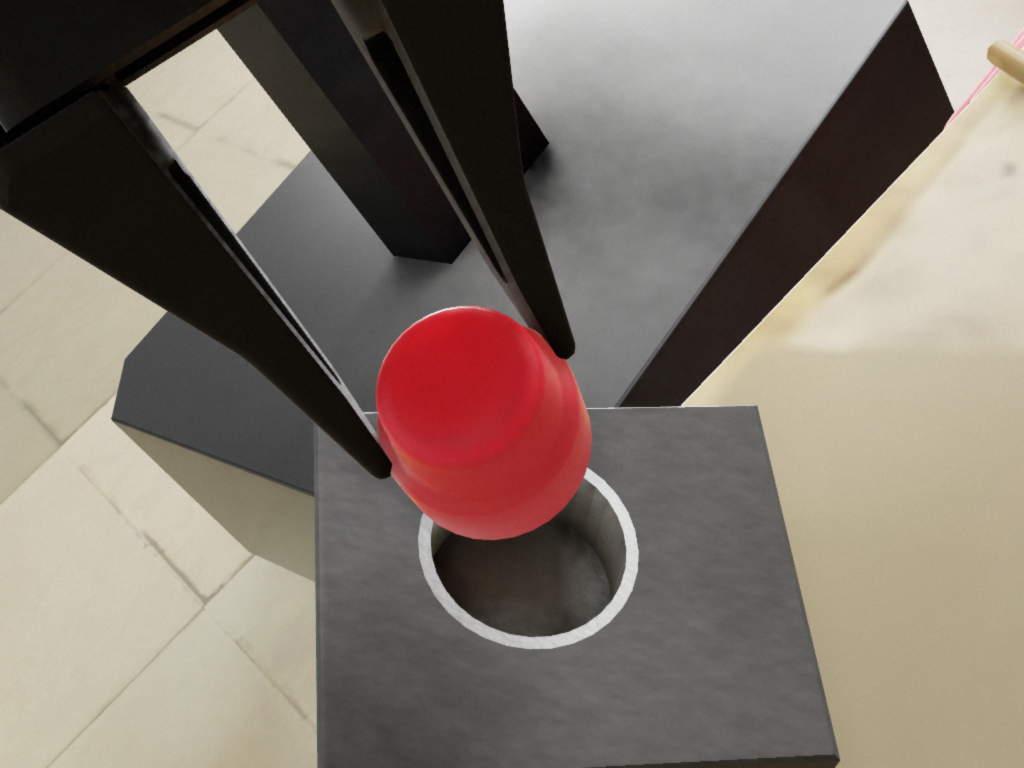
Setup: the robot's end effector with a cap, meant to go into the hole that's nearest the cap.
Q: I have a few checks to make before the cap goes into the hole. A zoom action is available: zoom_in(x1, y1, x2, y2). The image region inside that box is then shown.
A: zoom_in(190, 50, 800, 660)
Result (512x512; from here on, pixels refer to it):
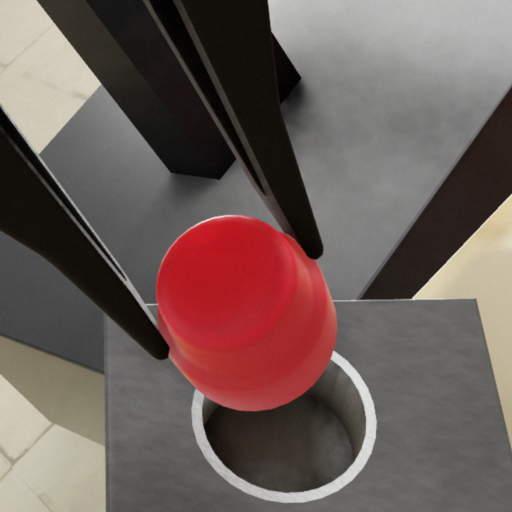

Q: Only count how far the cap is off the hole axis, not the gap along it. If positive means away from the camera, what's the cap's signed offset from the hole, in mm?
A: +8 mm

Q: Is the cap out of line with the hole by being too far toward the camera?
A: No

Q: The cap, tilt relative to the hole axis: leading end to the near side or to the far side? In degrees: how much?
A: far side, 17°

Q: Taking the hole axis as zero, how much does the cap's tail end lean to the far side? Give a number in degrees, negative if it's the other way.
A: -17

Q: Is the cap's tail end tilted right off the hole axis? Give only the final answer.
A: no
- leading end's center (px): (256, 330)
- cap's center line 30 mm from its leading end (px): (225, 277)
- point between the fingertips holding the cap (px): (237, 302)
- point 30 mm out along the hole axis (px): (301, 336)
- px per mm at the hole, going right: 4.7
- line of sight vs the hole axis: 30°
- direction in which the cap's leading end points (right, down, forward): [0.18, 0.36, 0.92]
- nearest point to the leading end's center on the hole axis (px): (294, 370)
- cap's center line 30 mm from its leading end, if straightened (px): (270, 239)
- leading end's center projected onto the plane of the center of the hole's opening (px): (249, 375)
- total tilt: 22°
